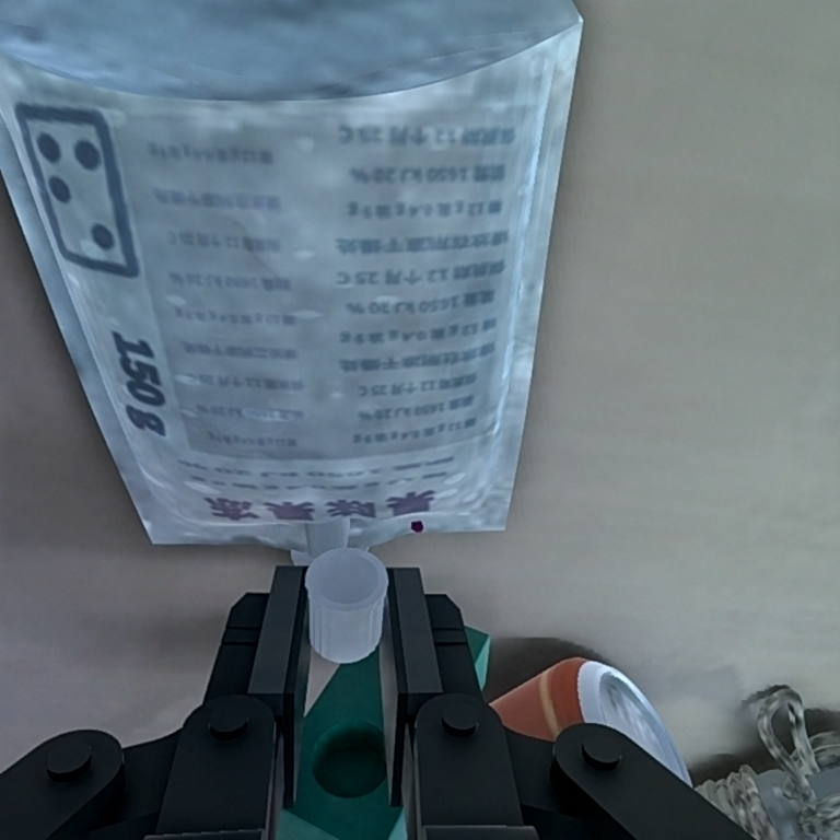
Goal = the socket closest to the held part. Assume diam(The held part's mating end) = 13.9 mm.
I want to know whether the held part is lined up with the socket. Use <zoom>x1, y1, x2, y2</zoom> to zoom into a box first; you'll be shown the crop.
<zoom>190, 530, 500, 840</zoom>
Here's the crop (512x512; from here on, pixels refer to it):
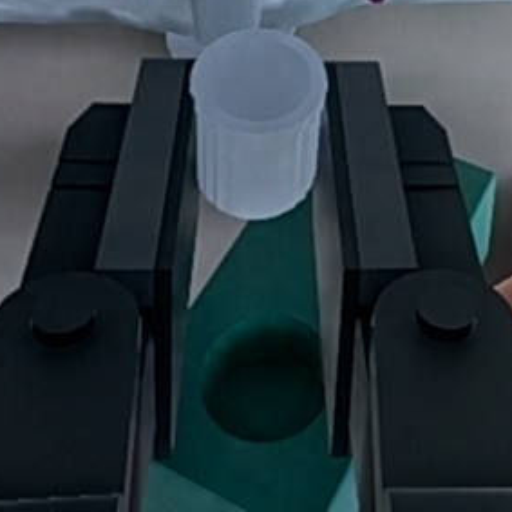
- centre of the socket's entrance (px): [266, 375]
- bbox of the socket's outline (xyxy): [198, 313, 333, 443]
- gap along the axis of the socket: 24.4 mm
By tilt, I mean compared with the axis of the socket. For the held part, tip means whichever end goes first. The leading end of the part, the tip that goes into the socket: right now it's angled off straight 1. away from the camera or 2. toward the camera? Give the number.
1
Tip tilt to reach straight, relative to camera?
2° toward the camera.
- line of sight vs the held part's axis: 36°
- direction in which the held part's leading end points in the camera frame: [-0.08, 0.80, 0.59]
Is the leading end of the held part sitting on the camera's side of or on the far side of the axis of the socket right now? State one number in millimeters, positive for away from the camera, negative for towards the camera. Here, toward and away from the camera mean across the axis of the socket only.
10.9
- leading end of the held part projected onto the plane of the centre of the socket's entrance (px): [264, 294]
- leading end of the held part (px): [255, 174]
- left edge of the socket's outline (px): [198, 384]
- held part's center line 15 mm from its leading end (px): [258, 90]
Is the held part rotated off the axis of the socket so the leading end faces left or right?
left
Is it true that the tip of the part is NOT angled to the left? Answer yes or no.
no
